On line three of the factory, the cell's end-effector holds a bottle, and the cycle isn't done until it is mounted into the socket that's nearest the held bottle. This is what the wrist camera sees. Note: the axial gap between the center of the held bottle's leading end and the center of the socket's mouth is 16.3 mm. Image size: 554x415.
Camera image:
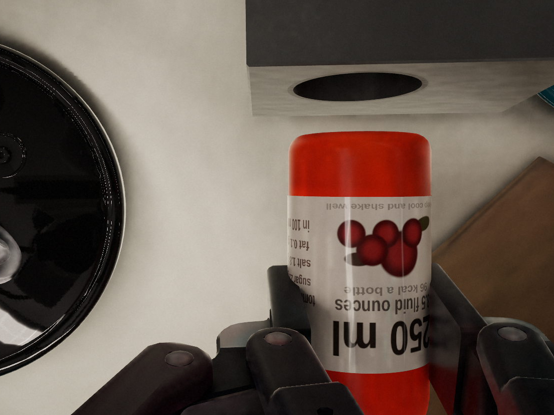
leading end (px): (358, 134)
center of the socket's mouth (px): (356, 88)
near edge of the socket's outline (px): (356, 72)
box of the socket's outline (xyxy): [293, 72, 421, 101]
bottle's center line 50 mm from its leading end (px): (357, 341)
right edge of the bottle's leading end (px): (426, 133)
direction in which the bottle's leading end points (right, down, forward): [0.00, -1.00, -0.03]
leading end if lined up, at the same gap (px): (357, 147)
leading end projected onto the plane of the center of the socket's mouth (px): (357, 68)
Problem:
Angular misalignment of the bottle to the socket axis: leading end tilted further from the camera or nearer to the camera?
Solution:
nearer
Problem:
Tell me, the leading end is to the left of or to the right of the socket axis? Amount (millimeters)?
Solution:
0 mm
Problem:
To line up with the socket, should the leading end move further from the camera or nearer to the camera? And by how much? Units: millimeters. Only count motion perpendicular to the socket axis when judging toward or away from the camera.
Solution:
further, 22 mm
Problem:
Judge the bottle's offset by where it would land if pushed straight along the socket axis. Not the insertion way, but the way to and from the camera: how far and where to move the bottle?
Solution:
22 mm farther from the camera
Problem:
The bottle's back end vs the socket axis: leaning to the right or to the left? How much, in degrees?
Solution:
left, 2°
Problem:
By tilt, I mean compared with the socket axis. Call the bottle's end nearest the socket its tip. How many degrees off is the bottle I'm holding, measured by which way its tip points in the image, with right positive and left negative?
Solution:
2°
